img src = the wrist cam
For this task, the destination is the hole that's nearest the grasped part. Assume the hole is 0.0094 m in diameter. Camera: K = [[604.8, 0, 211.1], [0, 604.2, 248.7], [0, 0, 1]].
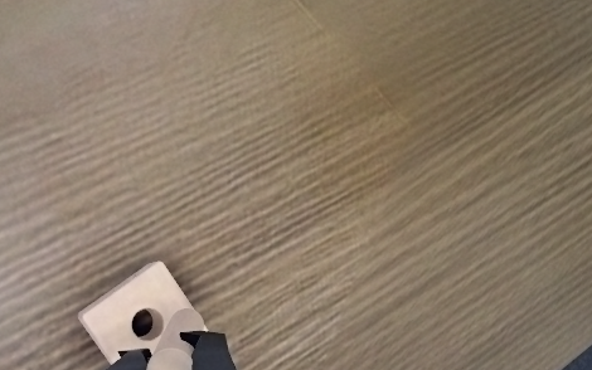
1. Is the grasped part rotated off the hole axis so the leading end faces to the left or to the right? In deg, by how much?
Right, 19°

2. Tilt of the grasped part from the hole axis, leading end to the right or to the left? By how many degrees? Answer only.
Right, 19°

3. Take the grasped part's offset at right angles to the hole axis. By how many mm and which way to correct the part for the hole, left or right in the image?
3.5 mm left

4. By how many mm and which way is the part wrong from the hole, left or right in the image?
3.5 mm right

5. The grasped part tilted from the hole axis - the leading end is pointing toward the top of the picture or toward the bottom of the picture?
Up

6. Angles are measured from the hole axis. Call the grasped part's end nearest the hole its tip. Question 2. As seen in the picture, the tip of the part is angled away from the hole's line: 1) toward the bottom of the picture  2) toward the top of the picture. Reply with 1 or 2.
2

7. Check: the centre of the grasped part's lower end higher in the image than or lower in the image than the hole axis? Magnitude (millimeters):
Higher, 1.2 mm

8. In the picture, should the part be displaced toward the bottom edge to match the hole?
Yes
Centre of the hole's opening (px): (148, 324)
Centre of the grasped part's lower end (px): (186, 325)
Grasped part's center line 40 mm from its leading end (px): (173, 358)
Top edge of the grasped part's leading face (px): (186, 308)
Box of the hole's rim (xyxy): [131, 308, 163, 340]

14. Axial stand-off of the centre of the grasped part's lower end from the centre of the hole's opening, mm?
Can't tell exactly when looking along the axis: probably 22 to 42 mm. A look from the side would settle it.
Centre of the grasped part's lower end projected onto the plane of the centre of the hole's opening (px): (159, 320)
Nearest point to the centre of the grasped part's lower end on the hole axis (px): (173, 330)
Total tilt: 20°
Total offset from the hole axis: 3.7 mm
